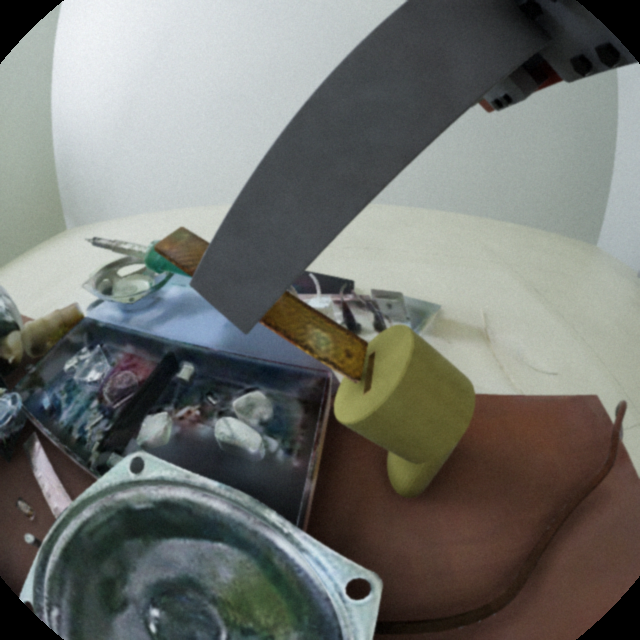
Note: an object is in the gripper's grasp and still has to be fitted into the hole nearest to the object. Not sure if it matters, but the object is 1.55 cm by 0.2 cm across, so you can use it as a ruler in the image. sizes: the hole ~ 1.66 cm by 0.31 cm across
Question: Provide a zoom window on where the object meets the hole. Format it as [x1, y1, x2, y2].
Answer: [260, 300, 400, 440]
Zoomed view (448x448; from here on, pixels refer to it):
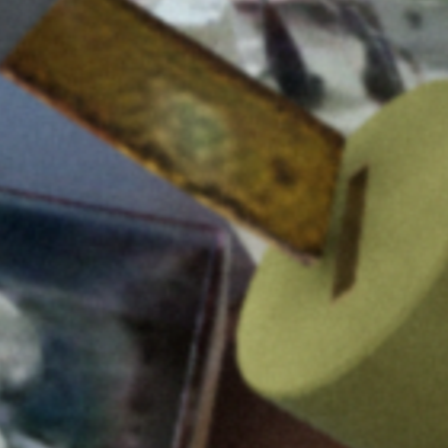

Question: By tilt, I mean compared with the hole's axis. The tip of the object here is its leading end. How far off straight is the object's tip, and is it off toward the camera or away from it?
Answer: 5°, toward the camera

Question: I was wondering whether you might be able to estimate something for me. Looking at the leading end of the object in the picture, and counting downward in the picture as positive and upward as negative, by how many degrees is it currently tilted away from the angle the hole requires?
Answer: -4°

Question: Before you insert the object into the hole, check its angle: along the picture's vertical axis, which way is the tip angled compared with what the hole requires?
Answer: Up

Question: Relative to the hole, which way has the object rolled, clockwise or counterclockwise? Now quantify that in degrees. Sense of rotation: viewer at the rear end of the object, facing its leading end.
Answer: Clockwise, 10 degrees

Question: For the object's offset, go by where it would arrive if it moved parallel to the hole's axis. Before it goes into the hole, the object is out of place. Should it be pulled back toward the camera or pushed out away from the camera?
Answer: Pulled back

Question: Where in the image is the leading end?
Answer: (335, 205)

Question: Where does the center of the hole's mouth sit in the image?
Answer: (351, 228)

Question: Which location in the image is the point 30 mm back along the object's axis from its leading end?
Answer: (60, 33)

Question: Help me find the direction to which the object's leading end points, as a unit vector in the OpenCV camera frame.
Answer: [0.84, 0.53, 0.08]

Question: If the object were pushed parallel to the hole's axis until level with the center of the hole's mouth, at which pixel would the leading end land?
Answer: (343, 210)
